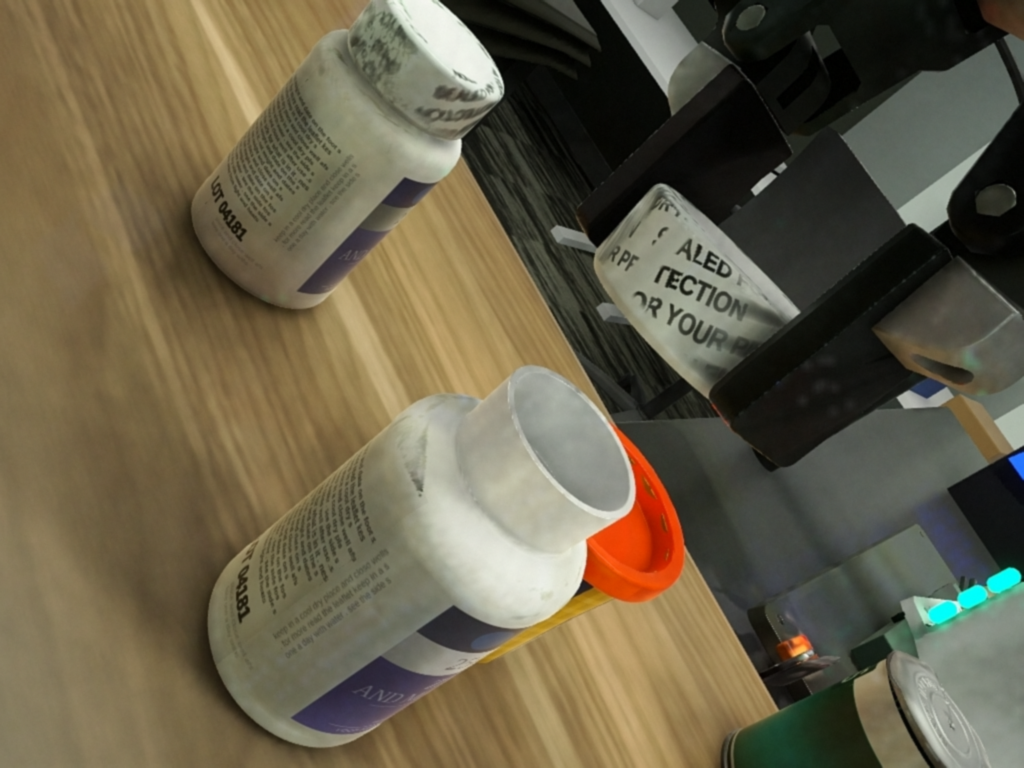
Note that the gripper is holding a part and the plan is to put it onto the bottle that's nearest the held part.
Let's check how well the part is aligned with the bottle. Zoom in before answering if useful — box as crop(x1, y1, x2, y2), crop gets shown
crop(360, 130, 790, 560)
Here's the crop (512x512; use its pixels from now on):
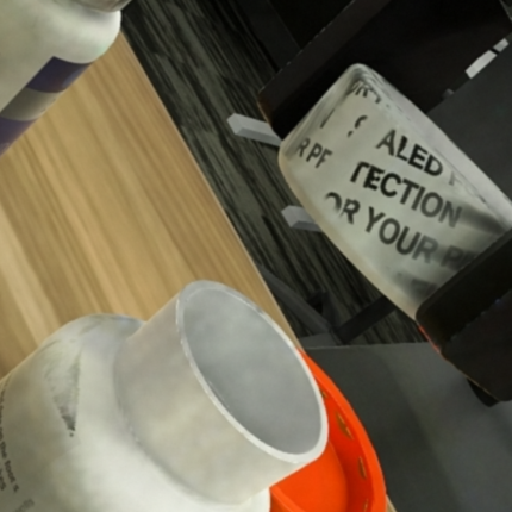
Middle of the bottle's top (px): (255, 367)
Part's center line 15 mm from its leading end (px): (450, 172)
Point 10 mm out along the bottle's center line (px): (306, 330)
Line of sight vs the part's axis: 81 degrees
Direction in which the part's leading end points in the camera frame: [-0.67, 0.68, 0.31]
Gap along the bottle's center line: 22.6 mm
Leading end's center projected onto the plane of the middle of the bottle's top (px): (255, 336)
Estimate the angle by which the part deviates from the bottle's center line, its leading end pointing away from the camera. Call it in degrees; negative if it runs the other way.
-9
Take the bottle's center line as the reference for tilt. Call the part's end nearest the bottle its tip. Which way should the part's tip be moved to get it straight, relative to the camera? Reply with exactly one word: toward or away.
away
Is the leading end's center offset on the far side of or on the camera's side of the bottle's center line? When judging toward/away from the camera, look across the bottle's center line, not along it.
Far side
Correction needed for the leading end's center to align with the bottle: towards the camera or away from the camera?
Towards
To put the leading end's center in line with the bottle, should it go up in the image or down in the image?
Down
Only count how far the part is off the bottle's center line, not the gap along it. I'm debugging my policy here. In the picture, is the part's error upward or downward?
Upward
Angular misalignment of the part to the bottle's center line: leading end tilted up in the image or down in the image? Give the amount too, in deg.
Down, 7 degrees
